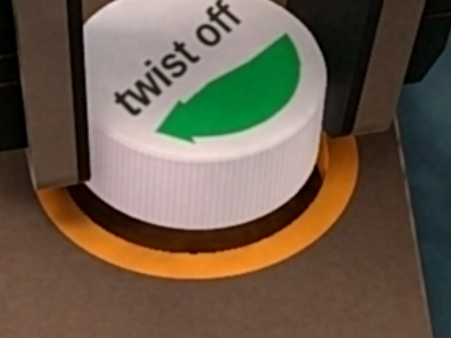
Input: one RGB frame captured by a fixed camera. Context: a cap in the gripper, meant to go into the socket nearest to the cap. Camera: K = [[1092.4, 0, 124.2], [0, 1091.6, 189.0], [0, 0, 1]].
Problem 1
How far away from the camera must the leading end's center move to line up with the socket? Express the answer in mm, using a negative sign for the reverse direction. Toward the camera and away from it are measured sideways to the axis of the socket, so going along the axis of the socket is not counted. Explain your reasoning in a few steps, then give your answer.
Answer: Leading end at (191, 131), socket at (192, 150)
Gap along the axis ≈ 3.5 mm
Pushed straight in, it lands at (192, 150)
Its miss has a component of 0.1 px closer to the camera
Scale that way ≈ 5.32 px/mm
Offset = 0.1 / 5.32 = 0.0 mm
Final answer: 0.0

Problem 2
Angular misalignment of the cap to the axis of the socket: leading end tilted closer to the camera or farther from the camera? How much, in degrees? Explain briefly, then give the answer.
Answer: If it were straight, the cap would be seen about 46° from end-on
It's seen about 44° from end-on
Its tail end leans 46 - 44 = 2° closer to the camera, so its leading end points farther from the camera
Final answer: Farther, 2 degrees

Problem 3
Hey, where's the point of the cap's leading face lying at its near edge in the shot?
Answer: (192, 230)

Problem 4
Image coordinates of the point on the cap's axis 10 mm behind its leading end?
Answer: (195, 76)

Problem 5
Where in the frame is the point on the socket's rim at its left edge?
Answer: (60, 152)

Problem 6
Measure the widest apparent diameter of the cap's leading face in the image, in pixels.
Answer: 252 px

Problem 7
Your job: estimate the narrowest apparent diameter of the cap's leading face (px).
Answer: 182 px

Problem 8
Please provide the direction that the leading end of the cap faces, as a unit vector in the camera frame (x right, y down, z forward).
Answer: [0.00, 0.65, 0.76]

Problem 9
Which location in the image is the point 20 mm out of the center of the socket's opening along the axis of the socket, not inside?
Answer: (191, 33)
